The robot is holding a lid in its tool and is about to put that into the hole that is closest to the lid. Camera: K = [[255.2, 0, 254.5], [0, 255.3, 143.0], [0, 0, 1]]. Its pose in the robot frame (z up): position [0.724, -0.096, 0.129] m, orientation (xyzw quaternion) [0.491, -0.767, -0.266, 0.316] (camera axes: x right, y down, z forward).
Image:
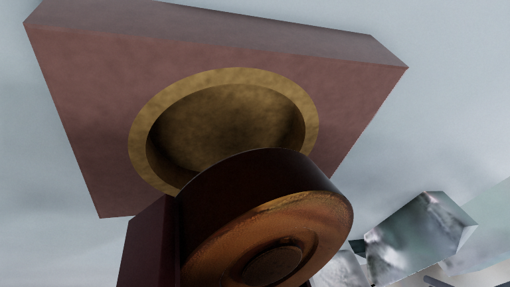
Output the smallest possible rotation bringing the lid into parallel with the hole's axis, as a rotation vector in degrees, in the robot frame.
[-13, -5, 0]
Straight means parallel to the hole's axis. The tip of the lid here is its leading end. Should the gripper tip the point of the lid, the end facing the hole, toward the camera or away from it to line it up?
Toward the camera
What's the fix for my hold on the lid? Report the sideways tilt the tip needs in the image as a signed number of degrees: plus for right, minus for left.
11°
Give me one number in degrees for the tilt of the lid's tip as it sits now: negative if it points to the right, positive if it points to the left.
+11°
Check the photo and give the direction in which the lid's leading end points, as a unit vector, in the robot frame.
[-0.08, 0.23, -0.97]
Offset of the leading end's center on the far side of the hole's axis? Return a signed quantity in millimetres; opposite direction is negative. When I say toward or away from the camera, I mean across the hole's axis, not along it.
7.9
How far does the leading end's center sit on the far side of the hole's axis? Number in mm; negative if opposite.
7.9
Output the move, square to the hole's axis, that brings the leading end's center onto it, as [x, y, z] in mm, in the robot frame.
[7.9, -1.1, 0.0]
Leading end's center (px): x=245, y=211
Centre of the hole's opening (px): x=230, y=150
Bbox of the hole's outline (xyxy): [145, 84, 304, 194]
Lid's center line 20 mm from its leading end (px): x=263, y=246
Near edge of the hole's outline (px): x=216, y=85
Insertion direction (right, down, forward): [-0.22, -0.72, 0.66]
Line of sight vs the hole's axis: 49 degrees
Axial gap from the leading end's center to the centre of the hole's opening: 33.1 mm
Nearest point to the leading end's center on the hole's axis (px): x=242, y=203
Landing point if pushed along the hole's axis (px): x=234, y=159
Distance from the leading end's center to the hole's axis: 8.0 mm
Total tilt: 14 degrees
